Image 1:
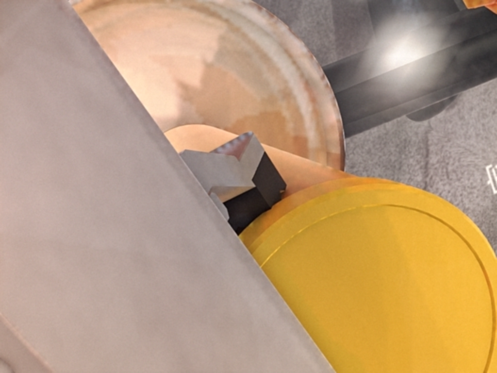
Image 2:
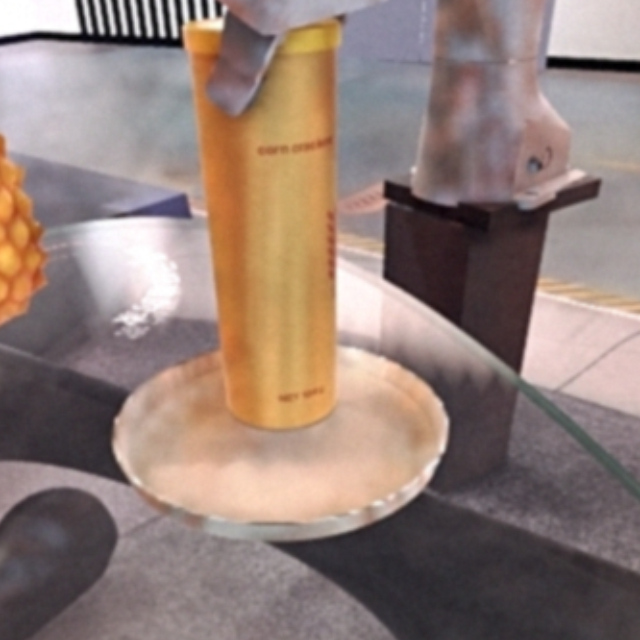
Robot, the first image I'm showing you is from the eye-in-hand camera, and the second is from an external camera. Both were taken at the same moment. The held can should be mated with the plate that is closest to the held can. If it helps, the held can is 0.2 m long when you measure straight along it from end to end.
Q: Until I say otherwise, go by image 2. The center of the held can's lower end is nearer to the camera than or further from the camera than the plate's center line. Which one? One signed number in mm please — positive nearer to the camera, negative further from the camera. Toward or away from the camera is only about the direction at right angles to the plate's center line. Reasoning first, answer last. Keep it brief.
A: Leading end at [282, 402], plate at [280, 415]
Gap along the axis ≈ 1.0 mm
Pushed straight in, it lands at [282, 403]
Its miss has a component of 12.2 px further from the camera
Scale that way ≈ 0.87 px/mm
Offset = 12.2 / 0.87 = 14.0 mm
Answer: -14.0
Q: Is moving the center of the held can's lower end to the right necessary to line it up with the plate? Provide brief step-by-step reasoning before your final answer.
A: Leading end at [282, 402], plate at [280, 415]
Gap along the axis ≈ 1.0 mm
Pushed straight in, it lands at [282, 403]
Its miss has a component of 3.1 px to the right
Scale that way ≈ 1.64 px/mm
Offset = 3.1 / 1.64 = 1.9 mm
Answer: No
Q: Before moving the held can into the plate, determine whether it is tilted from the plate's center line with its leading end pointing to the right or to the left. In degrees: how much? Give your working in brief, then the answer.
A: Leading end at [282, 402]
50 mm back along its center line: [278, 327]
If it were straight, that would be at [278, 327]
The difference has a component of 0.1 px to the left
At about 1.74 px/mm, that's 0.1 / 1.74 = 0.1 mm
Its tail end leans asin(0.1 / 50) = 0° that way
Answer: 0 degrees
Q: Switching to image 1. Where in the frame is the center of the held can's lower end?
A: [194, 186]
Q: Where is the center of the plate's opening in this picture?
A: [175, 169]
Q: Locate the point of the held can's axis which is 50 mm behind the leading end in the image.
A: [214, 204]
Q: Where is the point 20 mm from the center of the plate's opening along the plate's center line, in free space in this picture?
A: [180, 174]
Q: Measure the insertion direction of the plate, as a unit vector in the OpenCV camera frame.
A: [-0.27, -0.17, 0.95]
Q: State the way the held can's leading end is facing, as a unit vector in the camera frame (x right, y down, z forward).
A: [-0.27, -0.17, 0.95]
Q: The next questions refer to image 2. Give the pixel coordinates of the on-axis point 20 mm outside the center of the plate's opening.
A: [278, 387]
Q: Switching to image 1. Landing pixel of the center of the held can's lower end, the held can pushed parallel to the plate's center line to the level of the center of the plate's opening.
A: [194, 185]
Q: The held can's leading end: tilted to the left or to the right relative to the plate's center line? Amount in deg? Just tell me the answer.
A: 0 degrees
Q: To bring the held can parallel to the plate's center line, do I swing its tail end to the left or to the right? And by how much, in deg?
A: 0 degrees
